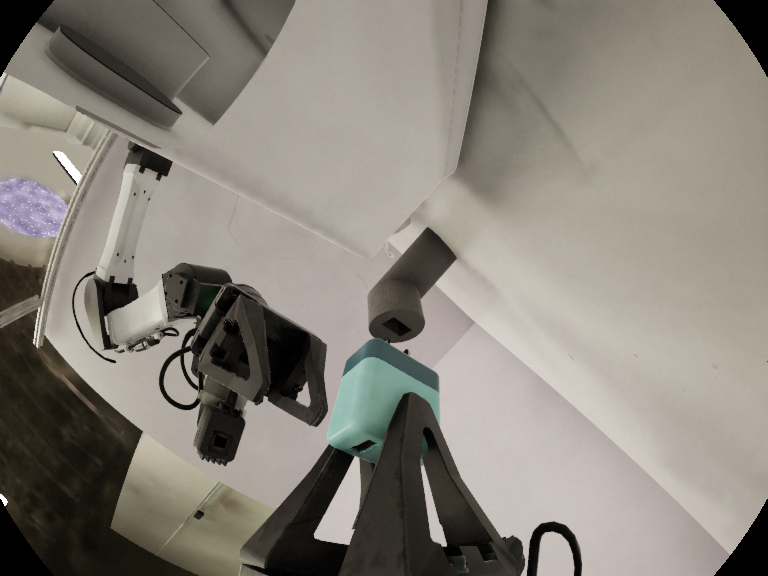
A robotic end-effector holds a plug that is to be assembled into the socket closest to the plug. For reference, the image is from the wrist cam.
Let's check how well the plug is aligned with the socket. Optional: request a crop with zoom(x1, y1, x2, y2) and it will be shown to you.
zoom(310, 290, 500, 480)
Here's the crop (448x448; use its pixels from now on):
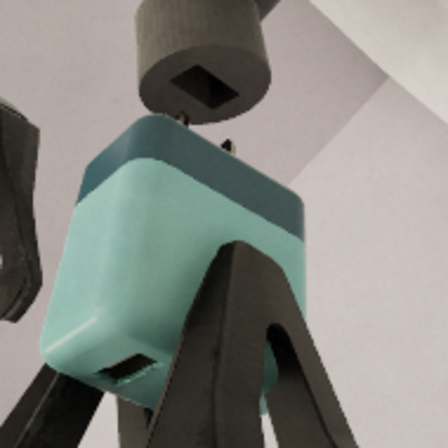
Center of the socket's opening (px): [205, 87]
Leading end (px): [202, 130]
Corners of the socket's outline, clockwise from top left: [168, 80], [197, 63], [240, 94], [212, 109]
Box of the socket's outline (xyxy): [168, 63, 240, 109]
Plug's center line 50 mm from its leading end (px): [179, 330]
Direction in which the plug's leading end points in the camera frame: [0.11, -0.55, 0.83]
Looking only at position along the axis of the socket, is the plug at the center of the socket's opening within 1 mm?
No
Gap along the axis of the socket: 0.0097 m
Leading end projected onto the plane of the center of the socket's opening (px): [198, 94]
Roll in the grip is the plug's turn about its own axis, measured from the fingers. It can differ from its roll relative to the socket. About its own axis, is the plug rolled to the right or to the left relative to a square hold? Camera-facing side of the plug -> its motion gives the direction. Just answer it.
Left
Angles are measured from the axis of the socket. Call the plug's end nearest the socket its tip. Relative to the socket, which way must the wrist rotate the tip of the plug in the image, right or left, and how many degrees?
Left, 9 degrees
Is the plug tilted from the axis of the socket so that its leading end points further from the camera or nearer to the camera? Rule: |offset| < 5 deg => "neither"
Further
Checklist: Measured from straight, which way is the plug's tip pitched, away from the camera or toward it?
The tip is pitched 13° away from the camera.
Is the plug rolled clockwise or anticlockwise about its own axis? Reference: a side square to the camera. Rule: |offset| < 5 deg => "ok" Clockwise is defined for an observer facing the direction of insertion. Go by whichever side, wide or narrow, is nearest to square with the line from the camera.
Clockwise
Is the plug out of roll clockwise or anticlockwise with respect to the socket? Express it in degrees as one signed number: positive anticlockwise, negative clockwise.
14
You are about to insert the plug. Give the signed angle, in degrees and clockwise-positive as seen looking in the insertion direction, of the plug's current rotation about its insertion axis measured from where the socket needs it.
-14°
